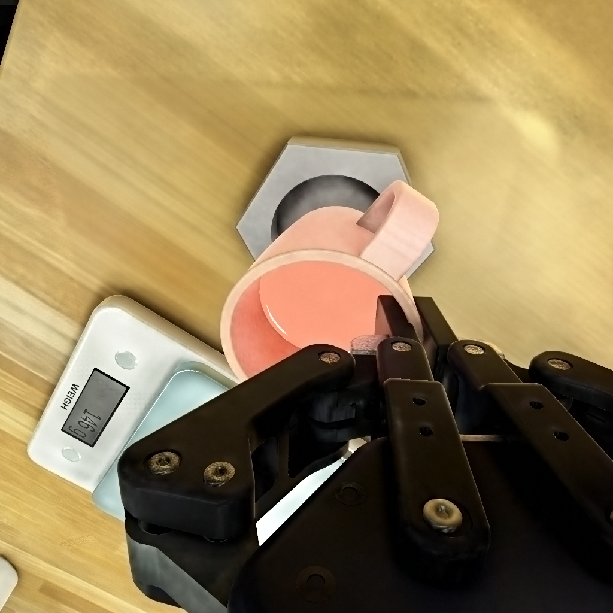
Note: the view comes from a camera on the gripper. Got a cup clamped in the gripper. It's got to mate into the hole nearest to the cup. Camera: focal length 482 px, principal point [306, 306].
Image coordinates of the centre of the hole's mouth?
[333, 238]
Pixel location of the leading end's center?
[336, 258]
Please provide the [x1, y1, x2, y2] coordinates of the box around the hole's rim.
[271, 175, 397, 294]
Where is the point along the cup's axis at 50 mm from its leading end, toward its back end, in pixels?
[324, 318]
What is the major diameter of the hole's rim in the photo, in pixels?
127 px
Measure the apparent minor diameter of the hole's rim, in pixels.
118 px
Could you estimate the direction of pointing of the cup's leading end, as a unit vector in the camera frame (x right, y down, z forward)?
[0.14, -0.49, 0.86]
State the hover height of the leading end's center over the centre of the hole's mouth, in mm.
6.5 mm
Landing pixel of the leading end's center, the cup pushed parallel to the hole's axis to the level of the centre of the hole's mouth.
[338, 252]
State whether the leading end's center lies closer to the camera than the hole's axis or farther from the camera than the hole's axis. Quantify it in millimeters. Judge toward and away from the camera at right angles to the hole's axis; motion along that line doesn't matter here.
farther, 5.9 mm
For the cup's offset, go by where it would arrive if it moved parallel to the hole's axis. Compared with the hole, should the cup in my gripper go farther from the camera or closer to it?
It should go closer to the camera.
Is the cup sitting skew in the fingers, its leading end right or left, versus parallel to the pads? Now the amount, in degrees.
right, 7.0°
